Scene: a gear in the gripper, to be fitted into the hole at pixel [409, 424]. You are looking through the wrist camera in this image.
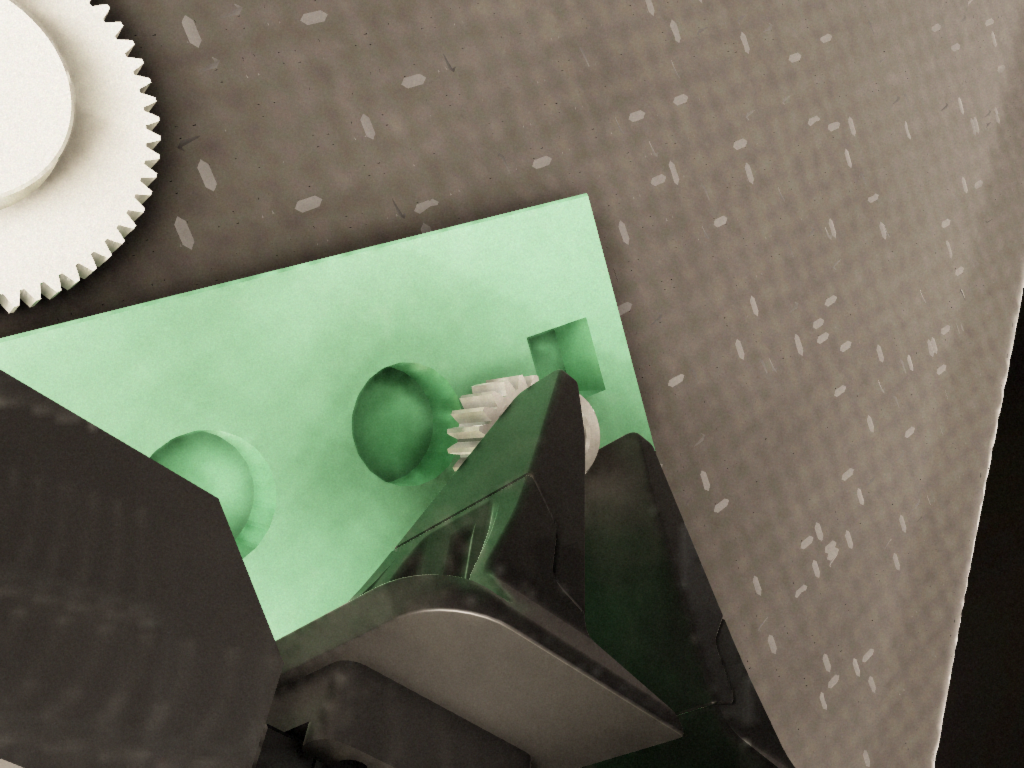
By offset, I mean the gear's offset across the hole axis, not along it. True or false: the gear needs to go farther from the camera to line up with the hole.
False
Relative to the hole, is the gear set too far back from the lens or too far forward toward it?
Too far back from the lens, 14.0 mm.
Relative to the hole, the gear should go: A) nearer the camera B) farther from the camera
A
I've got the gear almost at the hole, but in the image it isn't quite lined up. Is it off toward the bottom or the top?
bottom
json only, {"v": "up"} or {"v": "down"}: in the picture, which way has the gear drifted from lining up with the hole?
{"v": "down"}
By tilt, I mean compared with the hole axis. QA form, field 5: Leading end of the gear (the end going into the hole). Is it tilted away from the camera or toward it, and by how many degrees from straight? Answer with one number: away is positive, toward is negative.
-3°
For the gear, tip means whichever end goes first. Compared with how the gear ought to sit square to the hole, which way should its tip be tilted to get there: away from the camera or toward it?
Away from the camera
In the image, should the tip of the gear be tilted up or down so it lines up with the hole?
up
